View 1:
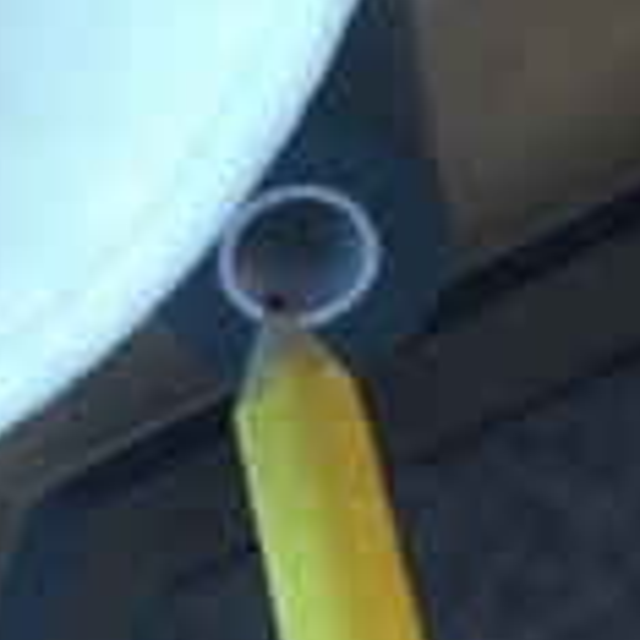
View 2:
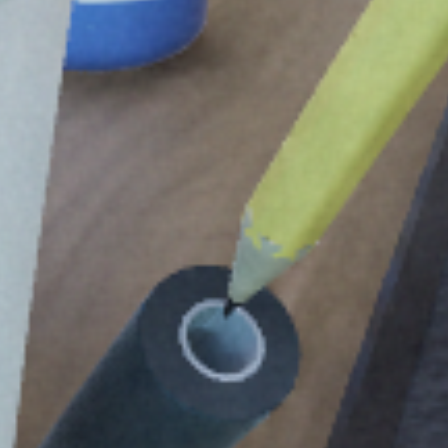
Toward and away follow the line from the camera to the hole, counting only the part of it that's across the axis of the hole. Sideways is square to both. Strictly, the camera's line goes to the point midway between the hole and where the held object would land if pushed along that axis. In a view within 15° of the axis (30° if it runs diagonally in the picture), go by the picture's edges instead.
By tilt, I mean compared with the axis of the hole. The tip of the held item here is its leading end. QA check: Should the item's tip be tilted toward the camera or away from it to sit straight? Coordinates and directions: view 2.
The tip should be tilted 3° away from the camera.
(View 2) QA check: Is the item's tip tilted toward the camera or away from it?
The tip is tilted 3° toward the camera.
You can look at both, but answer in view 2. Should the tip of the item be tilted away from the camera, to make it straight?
Yes
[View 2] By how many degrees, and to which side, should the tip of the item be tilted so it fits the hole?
6° to the left
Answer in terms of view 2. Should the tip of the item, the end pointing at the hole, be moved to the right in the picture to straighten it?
No
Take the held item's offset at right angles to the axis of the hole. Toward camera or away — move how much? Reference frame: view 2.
2 mm away from the camera.
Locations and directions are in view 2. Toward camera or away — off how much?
2 mm toward the camera.
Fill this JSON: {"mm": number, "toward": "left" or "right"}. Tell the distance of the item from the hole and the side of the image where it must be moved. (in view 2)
{"mm": 2, "toward": "right"}
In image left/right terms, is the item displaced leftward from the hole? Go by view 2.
Yes
